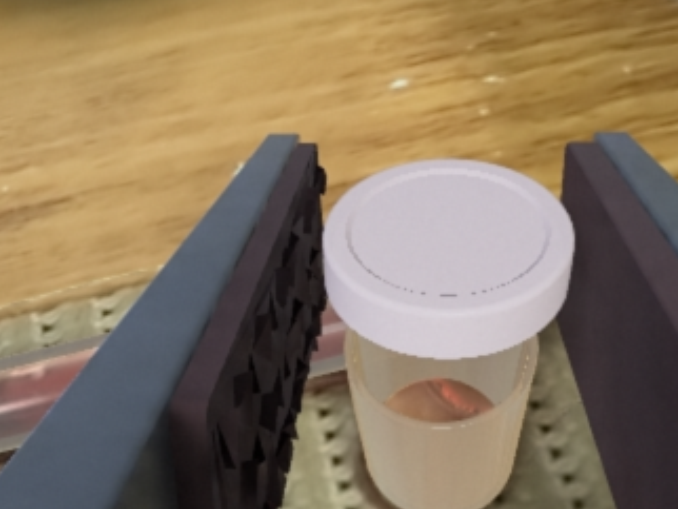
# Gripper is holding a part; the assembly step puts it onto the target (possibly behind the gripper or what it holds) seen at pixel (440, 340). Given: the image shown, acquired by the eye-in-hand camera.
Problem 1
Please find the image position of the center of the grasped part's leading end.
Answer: [445, 272]

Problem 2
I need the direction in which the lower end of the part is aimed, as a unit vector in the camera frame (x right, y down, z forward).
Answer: [0.06, 0.72, 0.69]

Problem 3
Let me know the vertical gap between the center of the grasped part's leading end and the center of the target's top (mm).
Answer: 13 mm

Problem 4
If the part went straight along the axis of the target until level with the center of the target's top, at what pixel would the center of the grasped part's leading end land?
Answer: [443, 339]

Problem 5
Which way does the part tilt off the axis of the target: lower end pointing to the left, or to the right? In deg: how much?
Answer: left, 0.1 degrees

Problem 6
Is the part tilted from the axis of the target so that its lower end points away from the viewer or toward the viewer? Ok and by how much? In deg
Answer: toward, 14.0 degrees
